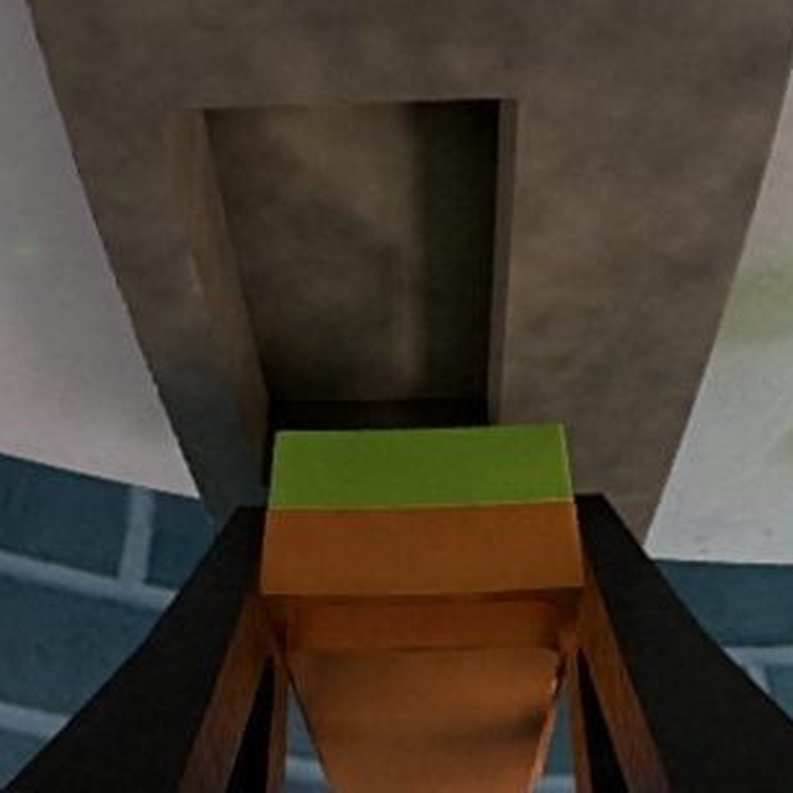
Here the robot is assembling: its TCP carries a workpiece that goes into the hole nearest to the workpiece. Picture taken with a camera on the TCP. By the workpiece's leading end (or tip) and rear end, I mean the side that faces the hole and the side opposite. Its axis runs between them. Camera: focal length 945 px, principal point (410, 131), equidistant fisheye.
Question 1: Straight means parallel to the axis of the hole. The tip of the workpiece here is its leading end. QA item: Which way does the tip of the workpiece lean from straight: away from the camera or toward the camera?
The tip leans 6° away from the camera.
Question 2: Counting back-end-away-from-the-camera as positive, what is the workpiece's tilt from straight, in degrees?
-6 degrees
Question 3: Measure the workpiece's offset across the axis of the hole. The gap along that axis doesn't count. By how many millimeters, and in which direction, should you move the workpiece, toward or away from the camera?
36 mm toward the camera
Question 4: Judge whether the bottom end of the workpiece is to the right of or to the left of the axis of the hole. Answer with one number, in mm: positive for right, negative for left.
8
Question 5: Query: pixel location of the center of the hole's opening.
(359, 339)
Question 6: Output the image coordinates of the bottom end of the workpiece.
(426, 576)
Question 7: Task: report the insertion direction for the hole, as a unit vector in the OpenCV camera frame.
[-0.01, -0.63, 0.78]
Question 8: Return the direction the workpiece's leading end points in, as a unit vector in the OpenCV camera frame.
[-0.01, -0.54, 0.84]
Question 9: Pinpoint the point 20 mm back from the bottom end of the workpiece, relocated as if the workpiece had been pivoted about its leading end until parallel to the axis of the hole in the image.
(430, 720)
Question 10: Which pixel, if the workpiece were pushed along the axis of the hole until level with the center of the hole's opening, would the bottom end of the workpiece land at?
(424, 500)
